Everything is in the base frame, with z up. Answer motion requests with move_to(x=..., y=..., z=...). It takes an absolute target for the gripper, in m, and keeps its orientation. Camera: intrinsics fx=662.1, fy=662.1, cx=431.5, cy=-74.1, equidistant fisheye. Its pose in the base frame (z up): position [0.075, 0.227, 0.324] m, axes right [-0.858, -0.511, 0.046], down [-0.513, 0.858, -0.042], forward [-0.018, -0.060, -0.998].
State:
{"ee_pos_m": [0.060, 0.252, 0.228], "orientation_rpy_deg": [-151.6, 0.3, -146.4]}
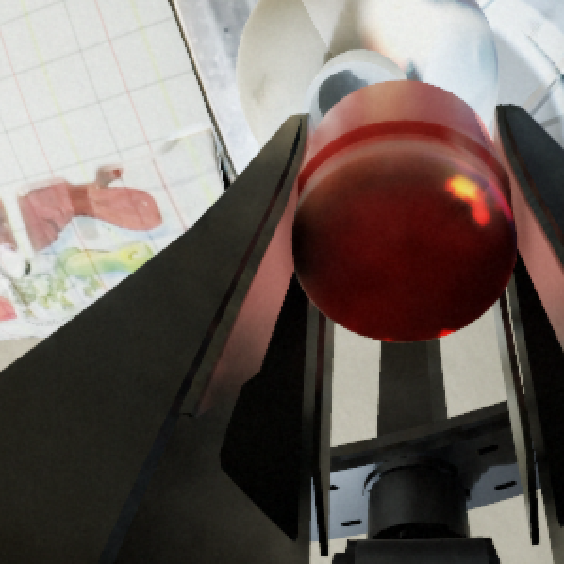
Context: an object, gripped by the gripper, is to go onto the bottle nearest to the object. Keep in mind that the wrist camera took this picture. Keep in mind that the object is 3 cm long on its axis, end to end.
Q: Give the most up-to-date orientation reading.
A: [-151.6, 0.3, -146.4]

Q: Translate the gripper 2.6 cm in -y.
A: move_to(x=0.060, y=0.226, z=0.228)
